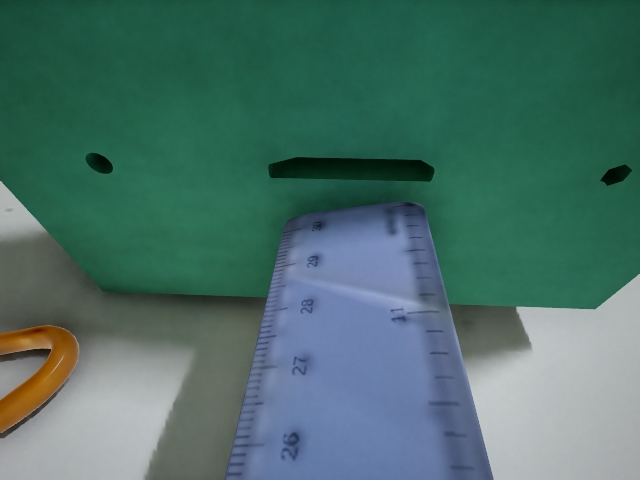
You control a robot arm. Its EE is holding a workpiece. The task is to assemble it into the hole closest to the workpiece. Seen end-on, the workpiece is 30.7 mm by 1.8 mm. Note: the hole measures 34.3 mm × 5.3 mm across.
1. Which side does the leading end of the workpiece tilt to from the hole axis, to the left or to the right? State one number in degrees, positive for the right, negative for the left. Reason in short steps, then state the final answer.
Leading end at [349, 209]
30 mm back along its center line: [347, 329]
If it were straight, that would be at [351, 335]
The difference has a component of 4.3 px to the left
At about 6.34 px/mm, that's 4.3 / 6.34 = 0.7 mm
Its tail end leans asin(0.7 / 30) = 1° that way, so its leading end points to the right
So: 1

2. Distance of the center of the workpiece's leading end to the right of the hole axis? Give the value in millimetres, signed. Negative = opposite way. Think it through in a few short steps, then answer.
Leading end at [349, 209], hole at [350, 169]
Gap along the axis ≈ 2.1 mm
Pushed straight in, it lands at [348, 202]
Its miss has a component of 2.6 px to the left
Scale that way ≈ 4.64 px/mm
Offset = 2.6 / 4.64 = 0.6 mm
So: -0.6

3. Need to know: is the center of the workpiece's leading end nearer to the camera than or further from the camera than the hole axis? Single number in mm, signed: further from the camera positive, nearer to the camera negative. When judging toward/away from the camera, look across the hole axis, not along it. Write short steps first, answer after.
Leading end at [349, 209], hole at [350, 169]
Gap along the axis ≈ 2.1 mm
Pushed straight in, it lands at [348, 202]
Its miss has a component of 33.4 px further from the camera
Scale that way ≈ 3.65 px/mm
Offset = 33.4 / 3.65 = 9.2 mm
So: 9.2

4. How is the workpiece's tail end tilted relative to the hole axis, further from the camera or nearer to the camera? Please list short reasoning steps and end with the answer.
Leading end at [349, 209]
30 mm back along its center line: [347, 329]
If it were straight, that would be at [351, 335]
The difference has a component of 6.4 px nearer to the camera
At about 2.88 px/mm, that's 6.4 / 2.88 = 2.2 mm
Its tail end leans asin(2.2 / 30) = 4° that way, so its leading end points further from the camera
So: Nearer

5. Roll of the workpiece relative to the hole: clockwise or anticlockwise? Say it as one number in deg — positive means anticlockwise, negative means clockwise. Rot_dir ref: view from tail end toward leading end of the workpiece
14

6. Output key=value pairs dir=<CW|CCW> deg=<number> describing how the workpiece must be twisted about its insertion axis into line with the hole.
dir=CW deg=14
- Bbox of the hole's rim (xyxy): [269, 157, 434, 181]
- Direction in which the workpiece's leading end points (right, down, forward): [0.07, -0.69, 0.72]
